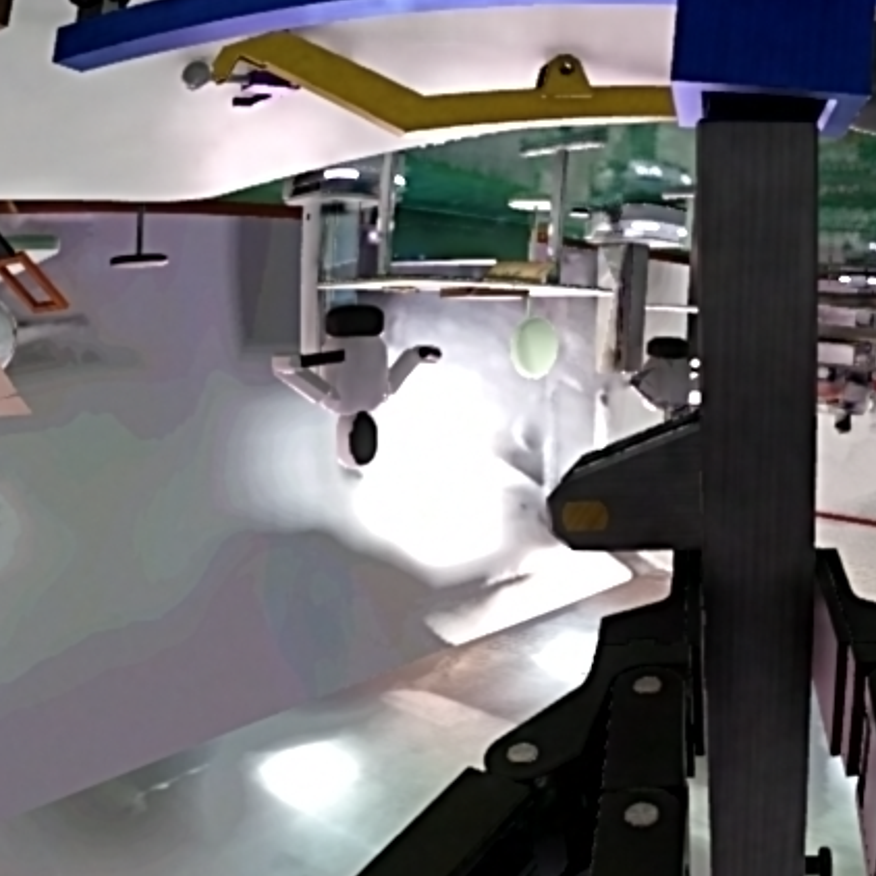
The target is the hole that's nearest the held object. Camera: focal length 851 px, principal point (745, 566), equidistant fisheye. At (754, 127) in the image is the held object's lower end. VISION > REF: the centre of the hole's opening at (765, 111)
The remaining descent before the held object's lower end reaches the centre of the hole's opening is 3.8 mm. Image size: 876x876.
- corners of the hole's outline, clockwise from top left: (704, 91), (833, 101), (818, 129), (705, 121)
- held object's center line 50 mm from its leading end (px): (755, 406)
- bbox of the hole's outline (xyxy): [704, 91, 833, 129]
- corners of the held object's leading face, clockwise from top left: (695, 117), (819, 118), (806, 138), (697, 137)
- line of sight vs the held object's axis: 79 deg
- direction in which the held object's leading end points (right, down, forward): [0.00, -0.95, -0.33]
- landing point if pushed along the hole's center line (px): (756, 107)
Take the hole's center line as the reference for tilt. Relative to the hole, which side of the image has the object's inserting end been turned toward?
Left
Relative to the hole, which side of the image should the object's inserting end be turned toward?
Right
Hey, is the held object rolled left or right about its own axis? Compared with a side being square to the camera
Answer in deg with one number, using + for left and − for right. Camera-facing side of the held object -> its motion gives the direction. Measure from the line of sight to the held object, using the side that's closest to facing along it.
-3
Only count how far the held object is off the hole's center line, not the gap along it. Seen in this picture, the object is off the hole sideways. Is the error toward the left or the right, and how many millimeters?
Toward the left, 2 mm
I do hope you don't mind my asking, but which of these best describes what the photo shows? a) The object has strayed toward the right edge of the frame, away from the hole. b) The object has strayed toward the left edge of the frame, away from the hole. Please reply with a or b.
b
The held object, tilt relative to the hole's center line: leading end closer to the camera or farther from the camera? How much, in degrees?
closer, 3 deg
